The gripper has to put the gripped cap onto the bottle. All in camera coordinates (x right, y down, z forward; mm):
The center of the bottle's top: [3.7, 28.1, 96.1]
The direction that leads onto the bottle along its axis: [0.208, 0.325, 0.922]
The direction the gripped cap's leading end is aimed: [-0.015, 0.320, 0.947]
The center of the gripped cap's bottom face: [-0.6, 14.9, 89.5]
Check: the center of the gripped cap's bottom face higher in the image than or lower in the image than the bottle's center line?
higher
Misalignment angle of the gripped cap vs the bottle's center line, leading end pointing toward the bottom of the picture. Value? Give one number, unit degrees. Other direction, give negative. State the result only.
-0.7
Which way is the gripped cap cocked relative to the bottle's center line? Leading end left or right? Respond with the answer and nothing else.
left
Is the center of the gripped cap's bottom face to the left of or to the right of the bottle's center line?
left
